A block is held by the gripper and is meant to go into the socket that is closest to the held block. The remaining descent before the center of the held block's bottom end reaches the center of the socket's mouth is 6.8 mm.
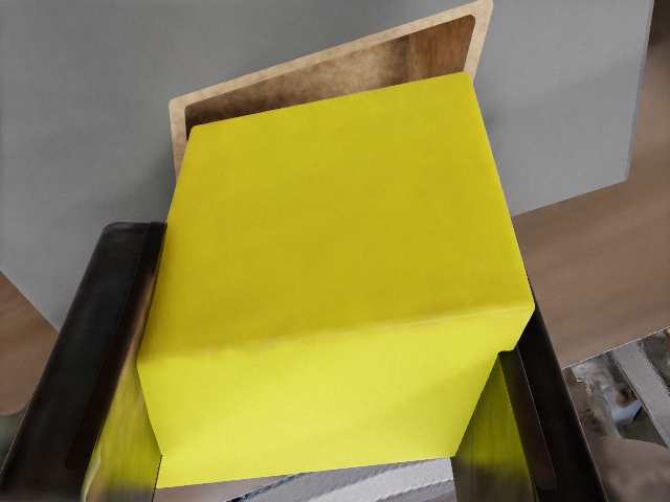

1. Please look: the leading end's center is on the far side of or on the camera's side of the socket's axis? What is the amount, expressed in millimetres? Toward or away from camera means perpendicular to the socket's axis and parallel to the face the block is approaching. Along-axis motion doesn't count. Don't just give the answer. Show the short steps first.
Leading end at (316, 178), socket at (321, 157)
Gap along the axis ≈ 6.8 mm
Pushed straight in, it lands at (308, 151)
Its miss has a component of 9.4 px towards the camera
Scale that way ≈ 5.02 px/mm
Offset = 9.4 / 5.02 = 1.9 mm
=> 1.9 mm to the camera's side
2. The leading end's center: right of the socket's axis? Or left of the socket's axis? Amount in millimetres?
1.6 mm left
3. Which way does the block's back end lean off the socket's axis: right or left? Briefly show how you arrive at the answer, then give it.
Leading end at (316, 178)
30 mm back along its center line: (311, 338)
If it were straight, that would be at (364, 333)
The difference has a component of 51.0 px left
At about 8.43 px/mm, that's 51.0 / 8.43 = 6.0 mm
Its back end leans asin(6.0 / 30) = 12° that way, so its leading end points right
=> left
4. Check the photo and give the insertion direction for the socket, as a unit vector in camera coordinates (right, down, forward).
[-0.21, -0.69, 0.69]
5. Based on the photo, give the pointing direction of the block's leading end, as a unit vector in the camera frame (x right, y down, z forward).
[0.00, -0.71, 0.70]
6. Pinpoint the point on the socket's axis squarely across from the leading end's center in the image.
(329, 183)
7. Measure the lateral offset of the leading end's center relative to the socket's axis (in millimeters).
2.5
